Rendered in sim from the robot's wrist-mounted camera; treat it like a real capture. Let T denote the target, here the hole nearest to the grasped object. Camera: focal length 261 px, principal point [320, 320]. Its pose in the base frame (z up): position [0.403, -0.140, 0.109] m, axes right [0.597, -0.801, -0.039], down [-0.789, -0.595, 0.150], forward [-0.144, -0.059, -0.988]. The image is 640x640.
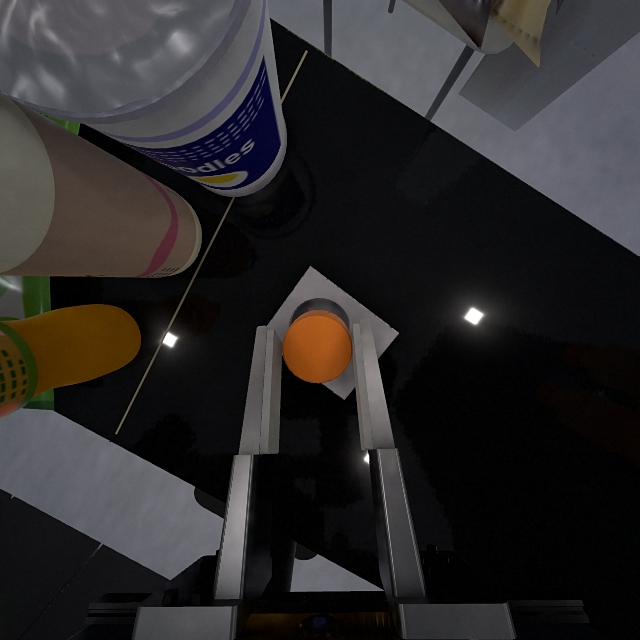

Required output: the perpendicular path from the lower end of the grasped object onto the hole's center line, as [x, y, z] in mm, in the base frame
[2.0, 2.1, 0.0]
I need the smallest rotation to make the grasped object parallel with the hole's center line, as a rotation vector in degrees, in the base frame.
[0, 0, 0]
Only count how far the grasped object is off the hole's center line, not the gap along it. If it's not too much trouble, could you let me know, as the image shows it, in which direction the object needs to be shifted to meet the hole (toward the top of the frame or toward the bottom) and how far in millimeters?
Toward the top of the frame, 3 mm
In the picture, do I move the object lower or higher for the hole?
Move it higher in the picture.
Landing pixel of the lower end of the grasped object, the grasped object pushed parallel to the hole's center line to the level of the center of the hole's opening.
[320, 333]
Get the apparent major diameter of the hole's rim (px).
62 px
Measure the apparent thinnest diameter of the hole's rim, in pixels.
60 px
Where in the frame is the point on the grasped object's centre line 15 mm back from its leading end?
[317, 348]
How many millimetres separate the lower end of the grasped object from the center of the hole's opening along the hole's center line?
Unclear when looking along the axis: roughly 12 to 28 mm. A side view would settle it.
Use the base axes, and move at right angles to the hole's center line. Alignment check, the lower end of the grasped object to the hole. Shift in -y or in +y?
+y
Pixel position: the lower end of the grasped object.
[318, 341]
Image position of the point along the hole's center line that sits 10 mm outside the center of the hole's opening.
[318, 332]
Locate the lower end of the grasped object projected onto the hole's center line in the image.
[317, 335]
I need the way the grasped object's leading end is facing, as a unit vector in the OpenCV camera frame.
[0.04, -0.15, 0.99]
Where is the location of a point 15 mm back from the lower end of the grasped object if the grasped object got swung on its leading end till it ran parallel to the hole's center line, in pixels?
[317, 348]
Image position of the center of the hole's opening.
[319, 328]
